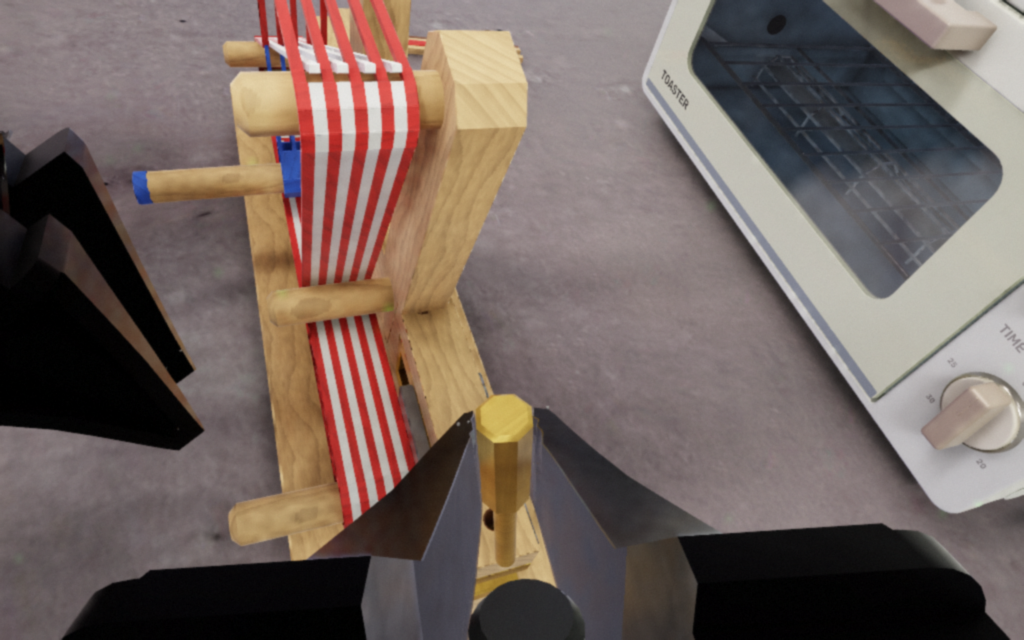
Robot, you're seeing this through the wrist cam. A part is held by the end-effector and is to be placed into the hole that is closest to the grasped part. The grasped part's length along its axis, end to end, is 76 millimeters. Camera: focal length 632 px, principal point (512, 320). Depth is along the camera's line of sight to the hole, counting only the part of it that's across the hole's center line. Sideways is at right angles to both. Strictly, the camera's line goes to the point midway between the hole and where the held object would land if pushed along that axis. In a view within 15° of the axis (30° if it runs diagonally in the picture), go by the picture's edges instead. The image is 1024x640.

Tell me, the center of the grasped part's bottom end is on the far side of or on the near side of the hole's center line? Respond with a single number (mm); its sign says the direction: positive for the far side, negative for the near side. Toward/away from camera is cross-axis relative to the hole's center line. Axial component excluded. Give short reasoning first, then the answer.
Leading end at (505, 558), hole at (495, 519)
Gap along the axis ≈ 8.4 mm
Pushed straight in, it lands at (500, 567)
Its miss has a component of 39.5 px to the near side
Scale that way ≈ 3.15 px/mm
Offset = 39.5 / 3.15 = 12.5 mm
=> -12.5

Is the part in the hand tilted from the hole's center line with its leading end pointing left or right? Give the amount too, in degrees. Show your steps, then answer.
Leading end at (505, 558)
50 mm back along its center line: (504, 476)
If it were straight, that would be at (546, 489)
The difference has a component of 42.5 px left
At about 4.34 px/mm, that's 42.5 / 4.34 = 9.8 mm
Its top leans asin(9.8 / 50) = 11° that way, so its leading end points right
=> right, 11°

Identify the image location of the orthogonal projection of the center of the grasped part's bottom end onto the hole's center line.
(500, 509)
